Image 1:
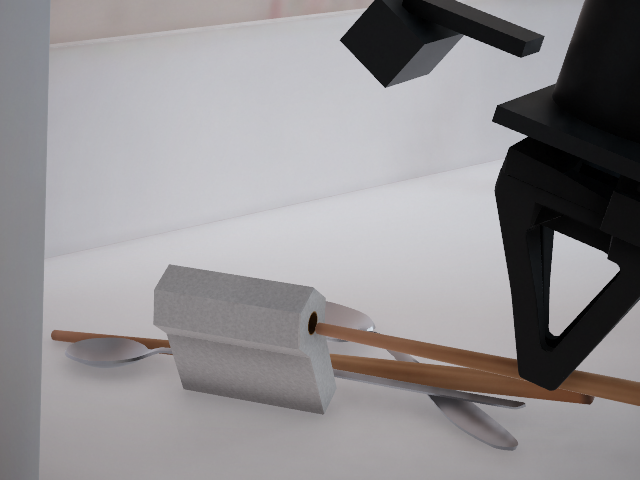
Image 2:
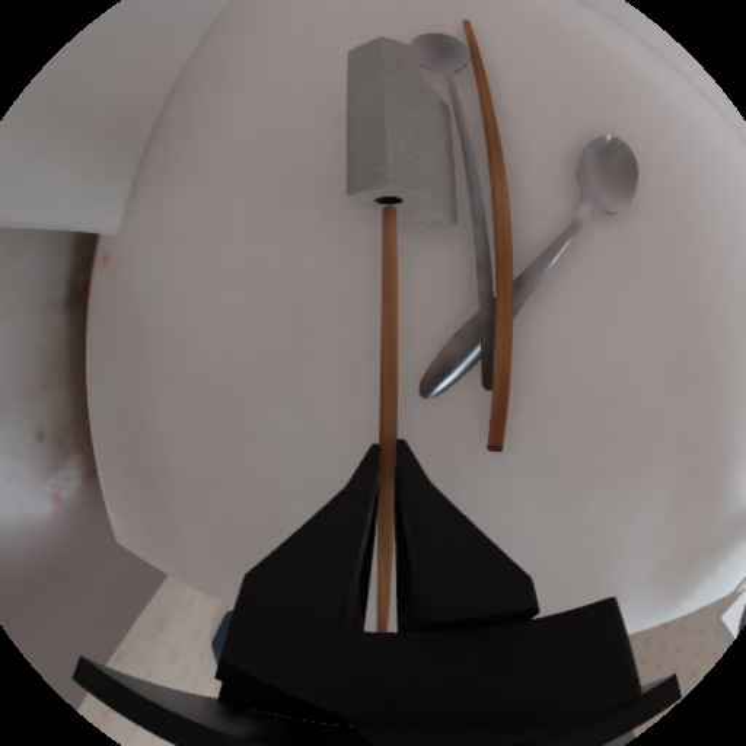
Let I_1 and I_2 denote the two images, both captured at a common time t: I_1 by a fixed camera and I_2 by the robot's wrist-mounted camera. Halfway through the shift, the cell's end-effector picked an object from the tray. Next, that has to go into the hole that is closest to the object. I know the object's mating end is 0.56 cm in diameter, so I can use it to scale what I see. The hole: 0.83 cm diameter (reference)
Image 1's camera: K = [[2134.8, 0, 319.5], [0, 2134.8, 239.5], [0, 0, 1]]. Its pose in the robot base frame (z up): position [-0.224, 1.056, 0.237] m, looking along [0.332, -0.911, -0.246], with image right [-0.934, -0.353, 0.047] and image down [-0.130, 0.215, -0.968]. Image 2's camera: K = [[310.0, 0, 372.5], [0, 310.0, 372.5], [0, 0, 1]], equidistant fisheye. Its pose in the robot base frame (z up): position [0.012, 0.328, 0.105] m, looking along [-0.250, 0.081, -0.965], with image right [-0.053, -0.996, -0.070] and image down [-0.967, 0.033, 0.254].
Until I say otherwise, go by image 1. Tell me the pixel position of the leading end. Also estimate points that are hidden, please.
(316, 327)
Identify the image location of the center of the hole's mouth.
(312, 323)
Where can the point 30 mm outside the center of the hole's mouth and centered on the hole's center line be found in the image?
(386, 335)
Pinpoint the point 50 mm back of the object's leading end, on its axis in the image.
(440, 353)
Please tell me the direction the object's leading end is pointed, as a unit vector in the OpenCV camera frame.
[-0.91, -0.17, 0.37]
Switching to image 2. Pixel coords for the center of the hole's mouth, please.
(388, 200)
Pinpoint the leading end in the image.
(389, 206)
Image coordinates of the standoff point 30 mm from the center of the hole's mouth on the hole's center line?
(390, 293)
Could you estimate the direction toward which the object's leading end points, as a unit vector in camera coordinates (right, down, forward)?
[0.00, -0.96, -0.29]
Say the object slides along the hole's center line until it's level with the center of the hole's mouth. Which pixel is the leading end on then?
(389, 202)
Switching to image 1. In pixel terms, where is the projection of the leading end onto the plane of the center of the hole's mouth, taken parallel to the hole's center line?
(312, 327)
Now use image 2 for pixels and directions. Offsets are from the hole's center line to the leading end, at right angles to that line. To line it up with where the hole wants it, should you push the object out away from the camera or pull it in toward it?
Pull in
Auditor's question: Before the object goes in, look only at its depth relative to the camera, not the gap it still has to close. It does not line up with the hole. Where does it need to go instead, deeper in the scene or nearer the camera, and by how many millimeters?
Nearer the camera, 2 mm
